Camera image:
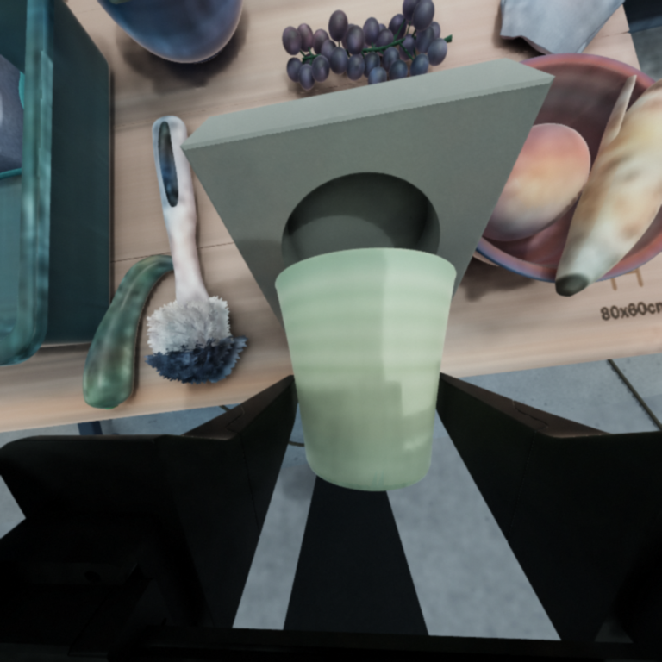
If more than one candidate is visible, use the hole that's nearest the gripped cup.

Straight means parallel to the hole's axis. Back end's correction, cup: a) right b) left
a

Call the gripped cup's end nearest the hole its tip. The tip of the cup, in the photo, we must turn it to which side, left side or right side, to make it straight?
left

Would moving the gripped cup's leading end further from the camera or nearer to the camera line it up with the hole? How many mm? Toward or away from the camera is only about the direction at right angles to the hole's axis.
0.5 mm further

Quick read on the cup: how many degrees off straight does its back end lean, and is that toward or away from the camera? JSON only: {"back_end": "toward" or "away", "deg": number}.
{"back_end": "away", "deg": 27}

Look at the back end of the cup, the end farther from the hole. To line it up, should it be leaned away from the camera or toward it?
Toward it

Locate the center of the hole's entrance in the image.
(358, 258)

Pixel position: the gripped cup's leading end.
(360, 287)

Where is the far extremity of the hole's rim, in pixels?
(362, 306)

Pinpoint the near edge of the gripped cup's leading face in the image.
(353, 247)

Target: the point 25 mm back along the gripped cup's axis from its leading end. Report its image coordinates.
(362, 339)

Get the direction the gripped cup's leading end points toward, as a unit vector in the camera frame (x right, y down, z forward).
[-0.01, -0.99, 0.12]

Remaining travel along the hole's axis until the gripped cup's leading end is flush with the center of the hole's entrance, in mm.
21.4 mm

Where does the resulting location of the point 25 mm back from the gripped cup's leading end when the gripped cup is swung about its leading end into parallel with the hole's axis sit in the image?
(364, 330)

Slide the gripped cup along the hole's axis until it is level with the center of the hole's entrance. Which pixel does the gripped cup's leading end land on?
(358, 257)

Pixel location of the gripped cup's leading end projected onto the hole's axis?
(361, 287)

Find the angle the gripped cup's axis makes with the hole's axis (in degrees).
27
